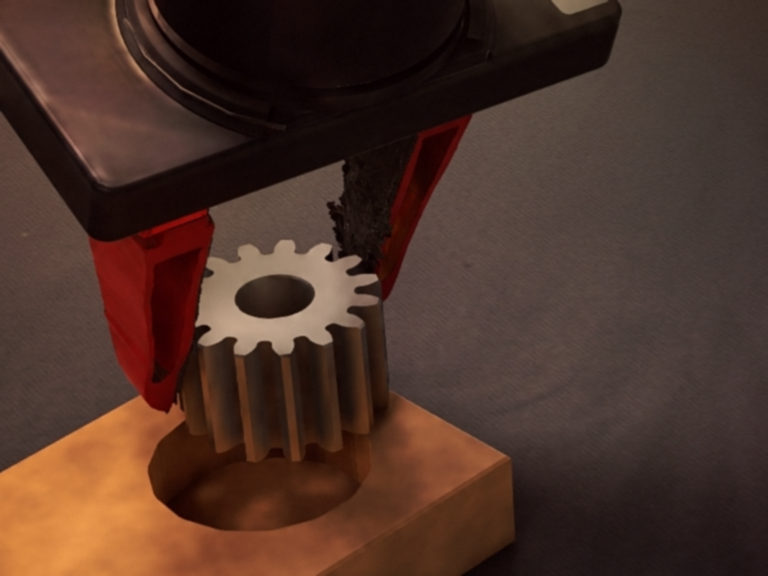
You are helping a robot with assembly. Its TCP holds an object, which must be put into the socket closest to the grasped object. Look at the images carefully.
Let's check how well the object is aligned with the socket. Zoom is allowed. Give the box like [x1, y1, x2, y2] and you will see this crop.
[70, 146, 500, 576]
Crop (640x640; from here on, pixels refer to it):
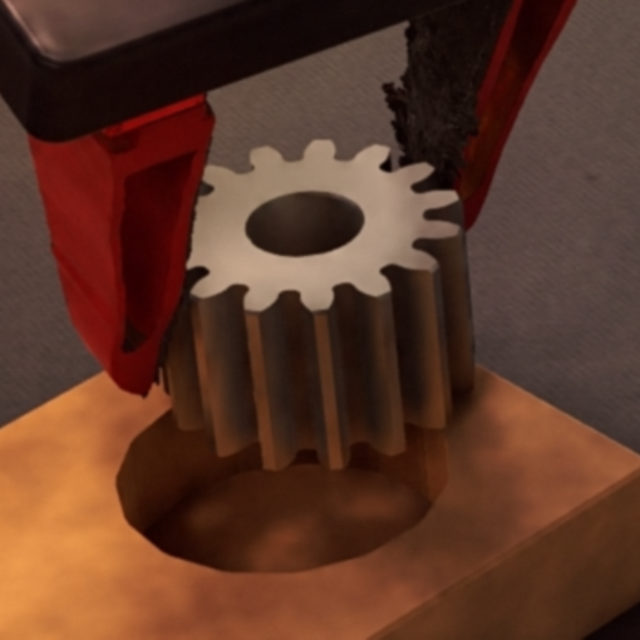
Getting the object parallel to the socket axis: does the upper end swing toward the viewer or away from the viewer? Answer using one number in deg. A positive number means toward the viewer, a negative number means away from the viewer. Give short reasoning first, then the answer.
Leading end at (321, 380)
20 mm back along its center line: (308, 257)
If it were straight, that would be at (309, 257)
The difference has a component of 0.3 px away from the viewer
At about 4.14 px/mm, that's 0.3 / 4.14 = 0.1 mm
Its upper end leans asin(0.1 / 20) = 0° that way
Answer: 0
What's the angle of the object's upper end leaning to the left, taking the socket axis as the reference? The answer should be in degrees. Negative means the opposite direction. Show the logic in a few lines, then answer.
Leading end at (321, 380)
20 mm back along its center line: (308, 257)
If it were straight, that would be at (309, 257)
The difference has a component of 1.1 px to the left
At about 7.54 px/mm, that's 1.1 / 7.54 = 0.1 mm
Its upper end leans asin(0.1 / 20) = 0° that way
Answer: 0
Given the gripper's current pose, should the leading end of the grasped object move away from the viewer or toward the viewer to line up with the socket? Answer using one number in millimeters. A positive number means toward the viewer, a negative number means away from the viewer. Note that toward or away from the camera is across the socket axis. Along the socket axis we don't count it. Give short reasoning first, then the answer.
Leading end at (321, 380), socket at (282, 470)
Gap along the axis ≈ 0.6 mm
Pushed straight in, it lands at (321, 384)
Its miss has a component of 81.9 px away from the viewer
Scale that way ≈ 4.36 px/mm
Offset = 81.9 / 4.36 = 18.8 mm
Answer: 18.8
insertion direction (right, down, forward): [0.06, 0.84, 0.54]
